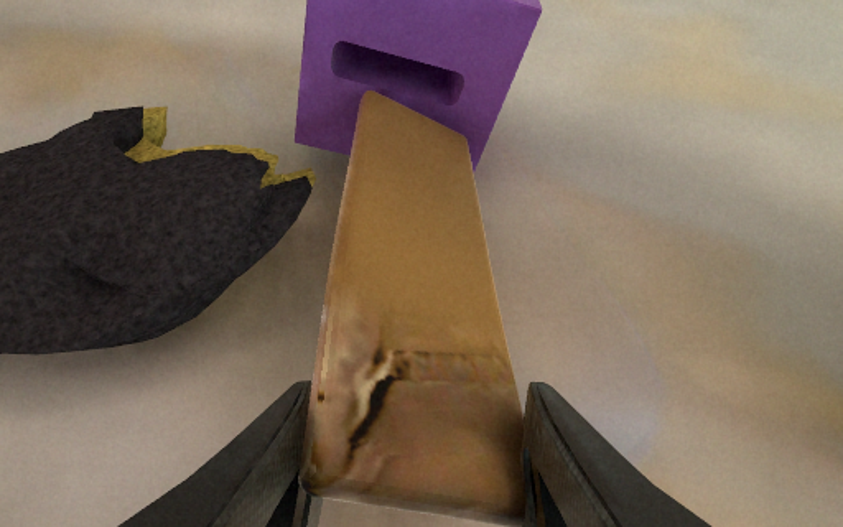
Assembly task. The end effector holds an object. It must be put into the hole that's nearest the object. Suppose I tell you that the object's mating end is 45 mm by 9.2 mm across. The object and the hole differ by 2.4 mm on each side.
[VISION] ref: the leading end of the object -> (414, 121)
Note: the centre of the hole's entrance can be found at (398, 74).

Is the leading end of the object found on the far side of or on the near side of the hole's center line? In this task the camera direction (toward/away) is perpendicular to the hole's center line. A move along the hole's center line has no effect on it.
far side
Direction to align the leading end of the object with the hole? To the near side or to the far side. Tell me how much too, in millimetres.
near side, 15.5 mm
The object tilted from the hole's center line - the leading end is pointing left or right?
left
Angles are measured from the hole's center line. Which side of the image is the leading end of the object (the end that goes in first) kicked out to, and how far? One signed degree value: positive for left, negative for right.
3°
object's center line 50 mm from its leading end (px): (417, 191)
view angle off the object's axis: 25°
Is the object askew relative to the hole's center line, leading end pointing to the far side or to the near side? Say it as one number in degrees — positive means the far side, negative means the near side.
6
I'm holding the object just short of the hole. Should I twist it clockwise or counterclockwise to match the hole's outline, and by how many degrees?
Counterclockwise, 13 degrees.
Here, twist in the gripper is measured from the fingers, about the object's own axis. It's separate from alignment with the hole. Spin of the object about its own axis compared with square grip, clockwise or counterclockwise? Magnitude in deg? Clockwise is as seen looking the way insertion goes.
clockwise, 28°
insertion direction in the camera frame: [0.03, -0.73, 0.68]
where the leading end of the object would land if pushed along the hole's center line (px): (415, 114)
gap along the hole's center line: 5.0 mm
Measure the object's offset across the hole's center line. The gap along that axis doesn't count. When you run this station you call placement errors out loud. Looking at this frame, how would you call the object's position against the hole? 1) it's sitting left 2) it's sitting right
2
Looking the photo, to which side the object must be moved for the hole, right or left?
Left
